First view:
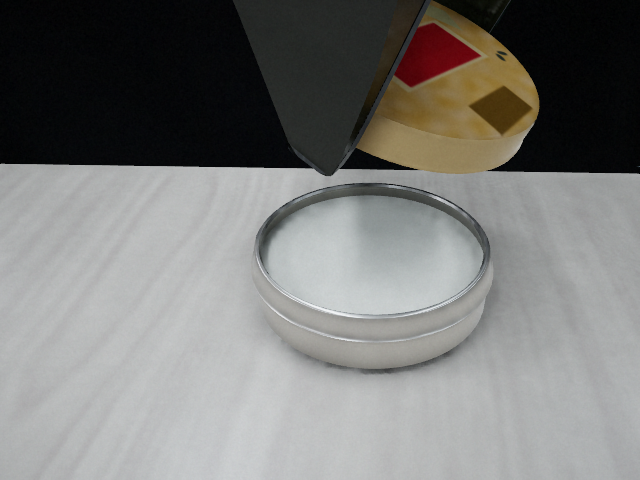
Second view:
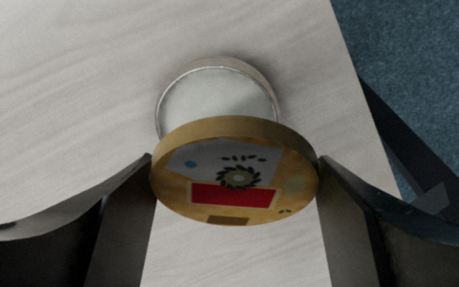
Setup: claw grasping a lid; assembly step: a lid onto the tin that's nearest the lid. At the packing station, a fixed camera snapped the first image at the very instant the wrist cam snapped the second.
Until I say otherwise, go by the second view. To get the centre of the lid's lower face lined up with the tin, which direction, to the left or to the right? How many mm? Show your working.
Leading end at (234, 171), tin at (216, 126)
Gap along the axis ≈ 42.9 mm
Pushed straight on, it lands at (236, 127)
Its miss has a component of 19.7 px to the right
Scale that way ≈ 1.86 px/mm
Offset = 19.7 / 1.86 = 10.6 mm
Final answer: 10.6 mm left

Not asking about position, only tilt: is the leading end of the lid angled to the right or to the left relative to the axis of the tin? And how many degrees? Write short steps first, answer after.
Leading end at (234, 171)
10 mm back along its center line: (233, 191)
If it were straight, that would be at (233, 185)
The difference has a component of 1.1 px to the right
At about 2.46 px/mm, that's 1.1 / 2.46 = 0.4 mm
Its back end leans asin(0.4 / 10) = 2° that way, so its leading end points to the left
Final answer: 2 degrees left

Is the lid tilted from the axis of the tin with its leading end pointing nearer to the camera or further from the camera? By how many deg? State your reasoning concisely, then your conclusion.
If it were straight, the lid would be seen about 33° from end-on
It's seen about 56° from end-on
Its back end leans 56 - 33 = 23° further from the camera, so its leading end points nearer to the camera
Final answer: 23 degrees nearer
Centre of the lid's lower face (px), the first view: (395, 79)
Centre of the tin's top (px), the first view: (370, 238)
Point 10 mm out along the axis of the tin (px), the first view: (370, 208)
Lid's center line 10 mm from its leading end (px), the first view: (411, 44)
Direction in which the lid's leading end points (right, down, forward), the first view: [-0.29, 0.65, 0.70]
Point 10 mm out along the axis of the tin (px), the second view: (215, 134)
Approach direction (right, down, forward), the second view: [0.04, -0.48, 0.88]
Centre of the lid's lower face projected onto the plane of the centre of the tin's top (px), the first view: (389, 221)

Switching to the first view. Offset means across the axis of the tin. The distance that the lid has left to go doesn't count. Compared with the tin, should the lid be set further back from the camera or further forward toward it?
Further forward

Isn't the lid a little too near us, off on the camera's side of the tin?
No
